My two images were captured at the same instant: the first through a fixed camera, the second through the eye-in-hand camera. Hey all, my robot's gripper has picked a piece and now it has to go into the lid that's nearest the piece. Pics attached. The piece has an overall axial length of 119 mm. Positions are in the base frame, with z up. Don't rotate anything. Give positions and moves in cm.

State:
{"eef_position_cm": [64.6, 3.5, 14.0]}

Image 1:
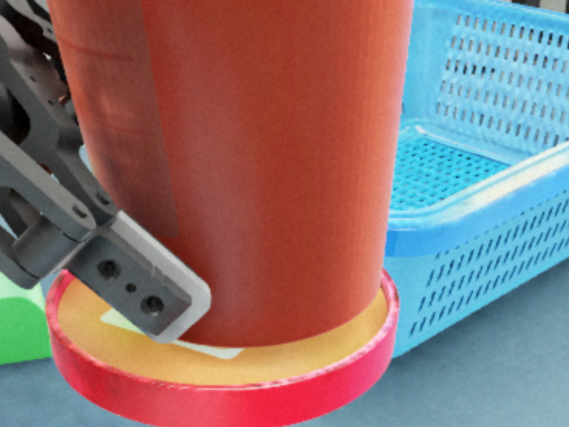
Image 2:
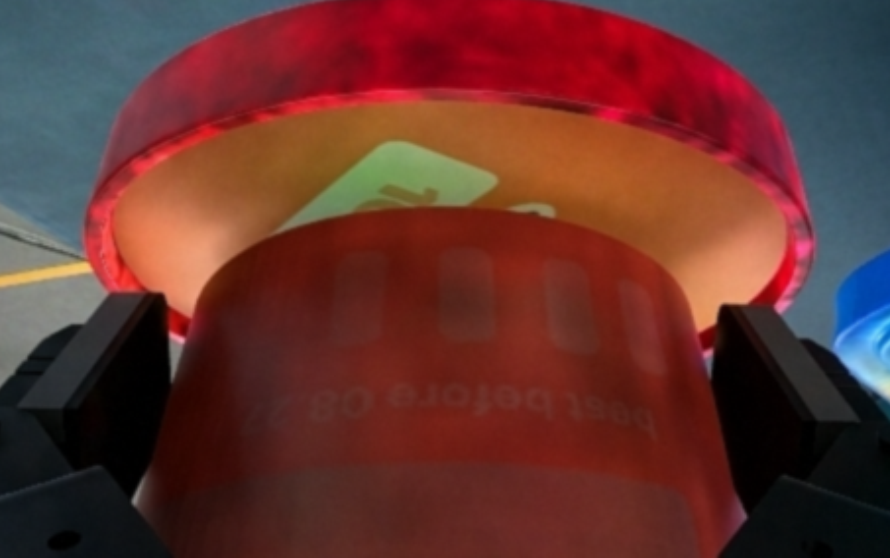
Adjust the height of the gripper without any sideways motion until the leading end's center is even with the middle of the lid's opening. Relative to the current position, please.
[0.0, 0.0, -0.3]
